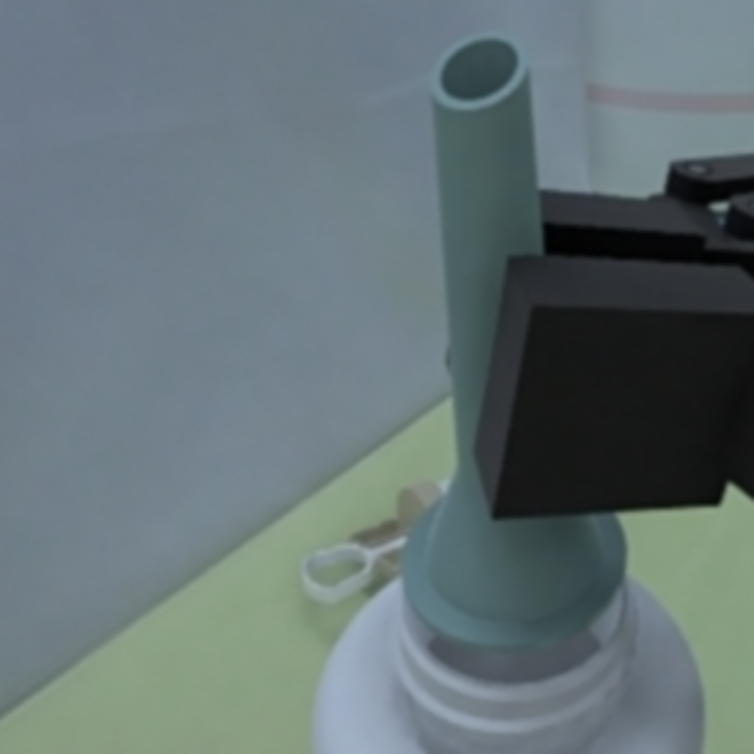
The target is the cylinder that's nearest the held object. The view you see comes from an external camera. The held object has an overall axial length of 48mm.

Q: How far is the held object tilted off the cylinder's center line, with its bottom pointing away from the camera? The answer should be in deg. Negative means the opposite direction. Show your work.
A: Bottom at [515, 556]
30 mm back along its center line: [495, 286]
If it were straight, that would be at [517, 280]
The difference has a component of 5.3 px toward the camera
At about 5.86 px/mm, that's 5.3 / 5.86 = 0.9 mm
Its upper end leans asin(0.9 / 30) = 2° that way, so its bottom points away from the camera
=> 2
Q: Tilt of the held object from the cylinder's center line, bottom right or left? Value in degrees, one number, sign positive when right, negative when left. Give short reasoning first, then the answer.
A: Bottom at [515, 556]
30 mm back along its center line: [495, 286]
If it were straight, that would be at [517, 280]
The difference has a component of 21.8 px left
At about 12.95 px/mm, that's 21.8 / 12.95 = 1.7 mm
Its upper end leans asin(1.7 / 30) = 3° that way, so its bottom points right
=> 3
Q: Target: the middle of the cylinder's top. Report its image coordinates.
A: [516, 589]
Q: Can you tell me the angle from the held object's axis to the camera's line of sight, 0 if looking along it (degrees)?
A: 42°
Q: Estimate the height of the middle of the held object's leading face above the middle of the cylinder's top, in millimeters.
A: 4.7 mm
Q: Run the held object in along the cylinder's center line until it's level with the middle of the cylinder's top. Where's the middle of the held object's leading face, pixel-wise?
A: [515, 590]
